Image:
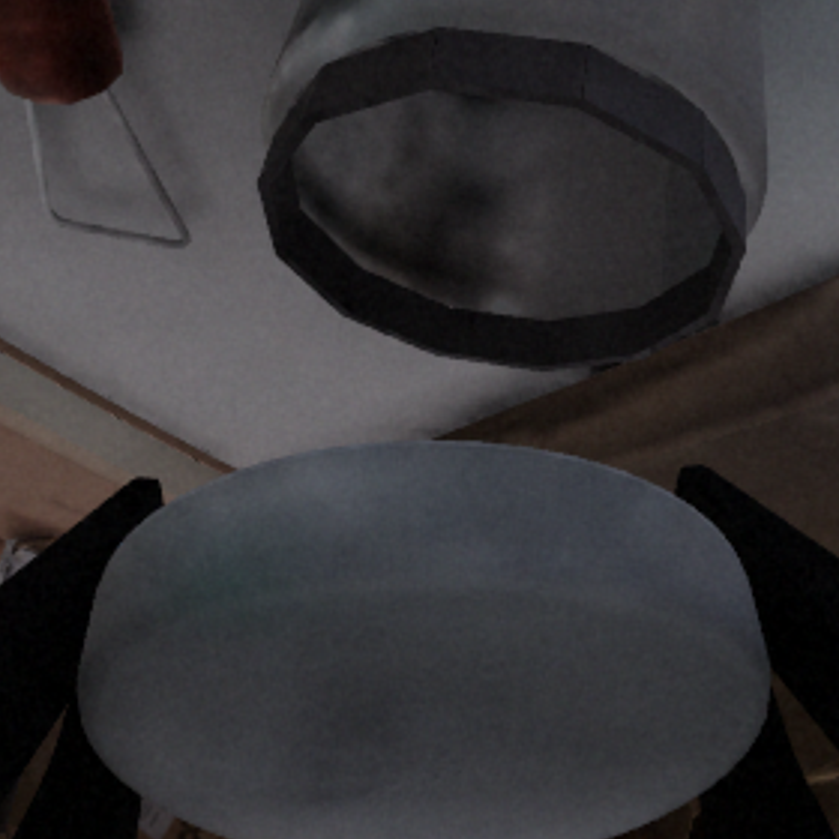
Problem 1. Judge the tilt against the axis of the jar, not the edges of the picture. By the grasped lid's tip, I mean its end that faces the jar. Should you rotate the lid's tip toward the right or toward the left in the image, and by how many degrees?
Toward the right, 10°
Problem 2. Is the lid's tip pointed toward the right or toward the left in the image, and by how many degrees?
Toward the left, 10°
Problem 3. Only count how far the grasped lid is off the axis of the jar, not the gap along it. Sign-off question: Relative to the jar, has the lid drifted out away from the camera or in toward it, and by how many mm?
Out away from the camera, 2 mm
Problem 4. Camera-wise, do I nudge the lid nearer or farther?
nearer
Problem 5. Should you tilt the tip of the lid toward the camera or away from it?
toward
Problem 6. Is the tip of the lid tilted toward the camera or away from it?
away
